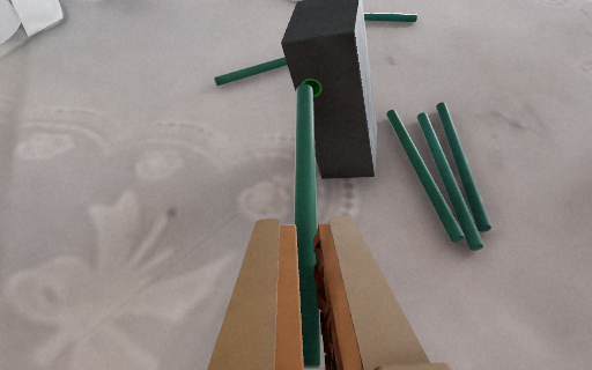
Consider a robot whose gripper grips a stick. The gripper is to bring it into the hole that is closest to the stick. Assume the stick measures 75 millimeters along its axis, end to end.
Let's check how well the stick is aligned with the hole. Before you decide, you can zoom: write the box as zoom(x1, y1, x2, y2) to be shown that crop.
zoom(180, 0, 360, 180)
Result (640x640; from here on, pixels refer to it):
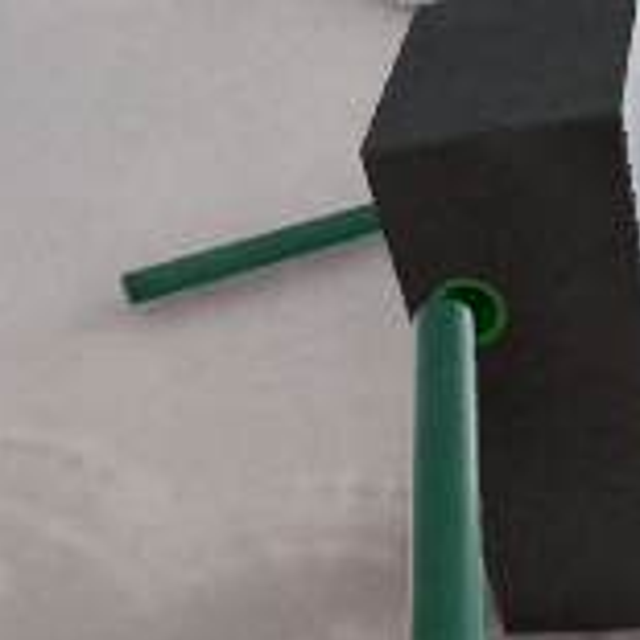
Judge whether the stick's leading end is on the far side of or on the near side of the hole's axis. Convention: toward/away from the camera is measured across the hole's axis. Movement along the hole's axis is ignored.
near side
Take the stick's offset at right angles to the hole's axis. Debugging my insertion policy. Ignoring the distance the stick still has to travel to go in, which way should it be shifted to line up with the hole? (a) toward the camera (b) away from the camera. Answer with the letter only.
b
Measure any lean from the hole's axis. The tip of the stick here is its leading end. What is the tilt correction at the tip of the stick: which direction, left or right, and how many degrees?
Right, 10°
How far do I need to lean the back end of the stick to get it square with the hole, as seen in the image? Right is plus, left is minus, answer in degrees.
-10°
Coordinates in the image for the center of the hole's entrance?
x=467, y=312
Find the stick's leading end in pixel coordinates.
x=443, y=320
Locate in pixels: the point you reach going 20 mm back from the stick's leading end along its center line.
x=444, y=487
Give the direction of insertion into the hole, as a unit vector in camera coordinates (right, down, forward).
[0.18, -0.76, 0.63]
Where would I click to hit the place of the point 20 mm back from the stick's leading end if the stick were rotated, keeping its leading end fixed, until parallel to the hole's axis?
x=400, y=480
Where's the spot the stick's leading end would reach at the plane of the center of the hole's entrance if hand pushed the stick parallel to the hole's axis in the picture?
x=467, y=233
